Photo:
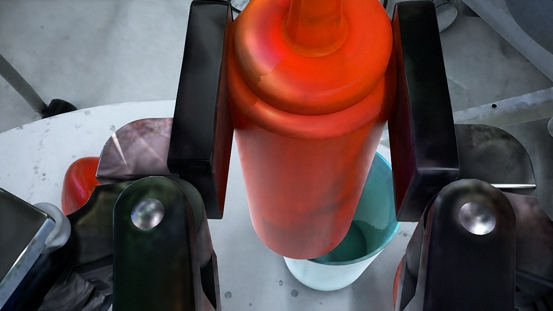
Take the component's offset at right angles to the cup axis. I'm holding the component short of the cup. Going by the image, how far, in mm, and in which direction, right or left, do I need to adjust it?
11 mm, right

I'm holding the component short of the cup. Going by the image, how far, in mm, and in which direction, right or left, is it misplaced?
11 mm, left

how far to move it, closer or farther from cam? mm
farther, 7 mm

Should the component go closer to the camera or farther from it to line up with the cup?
Farther

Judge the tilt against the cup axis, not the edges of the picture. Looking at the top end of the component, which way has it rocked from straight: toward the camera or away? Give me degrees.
Toward the camera, 4°

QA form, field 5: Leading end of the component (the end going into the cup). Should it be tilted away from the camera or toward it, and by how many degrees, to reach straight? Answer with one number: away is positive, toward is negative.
-4°

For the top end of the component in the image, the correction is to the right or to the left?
left
